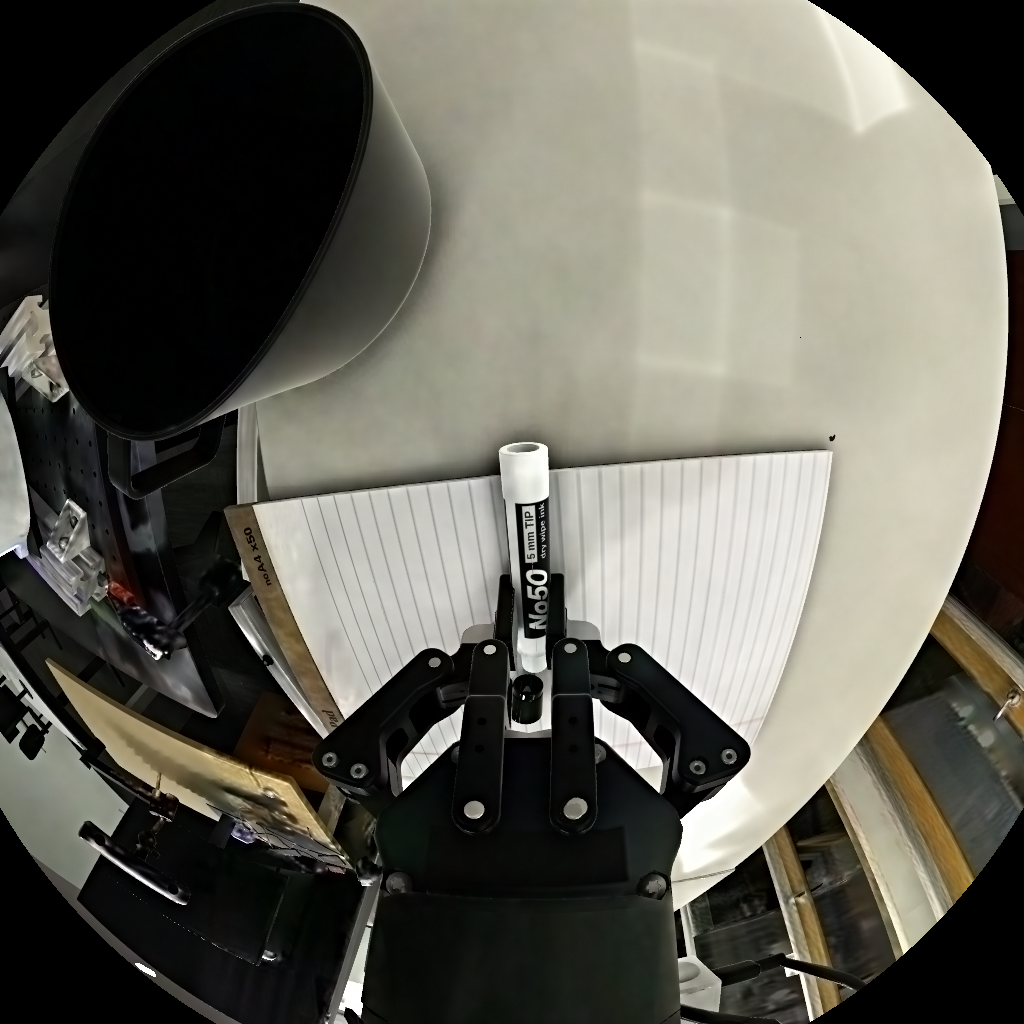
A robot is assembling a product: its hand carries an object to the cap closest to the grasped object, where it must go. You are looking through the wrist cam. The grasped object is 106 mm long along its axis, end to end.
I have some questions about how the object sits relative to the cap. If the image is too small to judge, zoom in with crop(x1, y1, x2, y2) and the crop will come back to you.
crop(490, 610, 620, 740)
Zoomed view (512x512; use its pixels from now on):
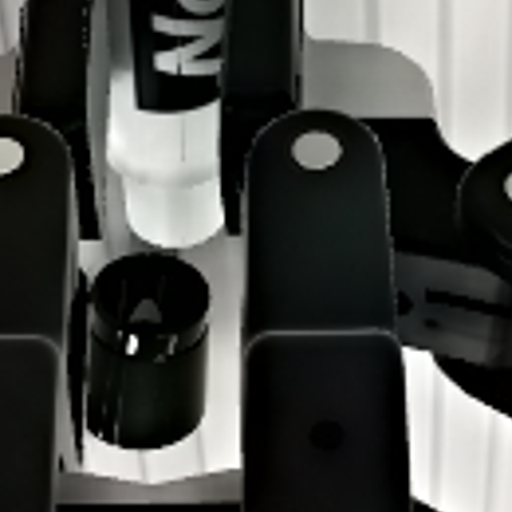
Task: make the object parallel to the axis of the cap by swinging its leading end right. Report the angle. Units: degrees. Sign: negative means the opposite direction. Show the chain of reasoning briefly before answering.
Leading end at (176, 212)
30 mm back along its center line: (167, 27)
If it were straight, that would be at (194, 21)
The difference has a component of 26.4 px left
At about 8.91 px/mm, that's 26.4 / 8.91 = 3.0 mm
Its rear end leans asin(3.0 / 30) = 6° that way, so its leading end points right
Answer: -6
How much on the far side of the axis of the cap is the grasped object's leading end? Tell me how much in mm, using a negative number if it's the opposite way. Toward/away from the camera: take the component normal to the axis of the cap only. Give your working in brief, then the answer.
Leading end at (176, 212), cap at (150, 292)
Gap along the axis ≈ 12.9 mm
Pushed straight in, it lands at (169, 283)
Its miss has a component of 10.5 px to the far side
Scale that way ≈ 5.53 px/mm
Offset = 10.5 / 5.53 = 1.9 mm
Answer: 1.9
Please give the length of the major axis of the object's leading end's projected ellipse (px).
98
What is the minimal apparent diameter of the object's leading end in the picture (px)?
68
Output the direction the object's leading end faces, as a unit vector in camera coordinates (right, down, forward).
[0.07, 0.91, 0.41]
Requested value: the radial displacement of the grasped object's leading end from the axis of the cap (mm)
3.0
